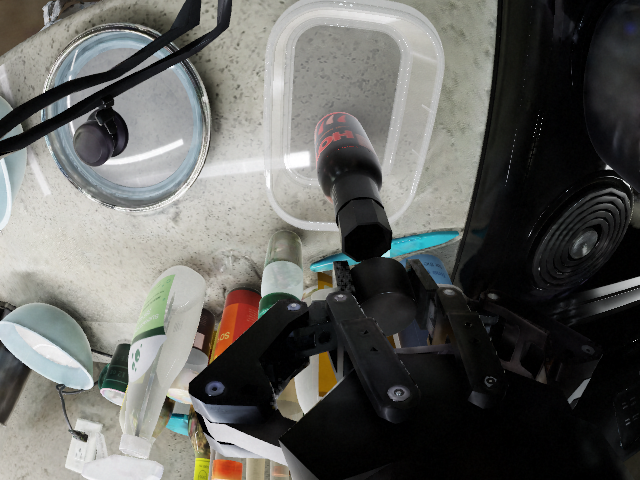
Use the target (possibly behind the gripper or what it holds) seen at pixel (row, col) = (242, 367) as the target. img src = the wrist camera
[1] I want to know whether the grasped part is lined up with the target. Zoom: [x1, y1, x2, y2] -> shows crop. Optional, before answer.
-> [290, 210, 440, 360]
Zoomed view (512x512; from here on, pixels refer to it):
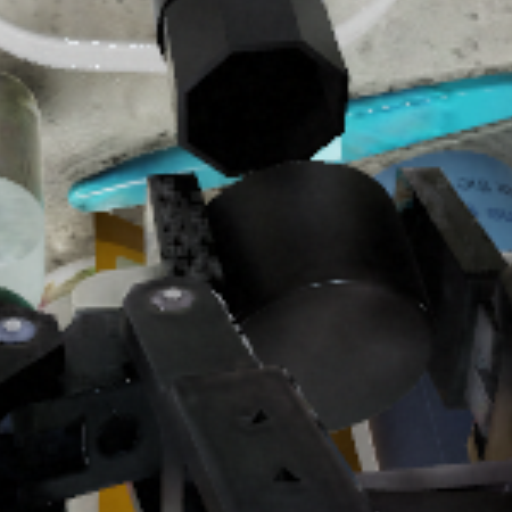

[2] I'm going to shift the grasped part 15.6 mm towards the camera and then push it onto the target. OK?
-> Not yet. Swing the grasped part's back end 6° away from the camera, pivoting on its leading end. Then make that move, and push it straight on.

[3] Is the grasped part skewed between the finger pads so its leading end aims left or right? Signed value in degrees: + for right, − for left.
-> 0
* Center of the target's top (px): (263, 112)
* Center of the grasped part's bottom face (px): (293, 245)
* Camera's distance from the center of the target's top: 17.2 cm
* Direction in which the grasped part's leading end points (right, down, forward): [-0.03, -0.55, 0.83]

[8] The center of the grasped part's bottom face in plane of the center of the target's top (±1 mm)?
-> No
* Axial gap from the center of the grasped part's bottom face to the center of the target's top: 14.7 mm
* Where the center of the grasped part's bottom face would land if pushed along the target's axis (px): (278, 181)
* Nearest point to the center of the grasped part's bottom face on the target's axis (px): (278, 176)
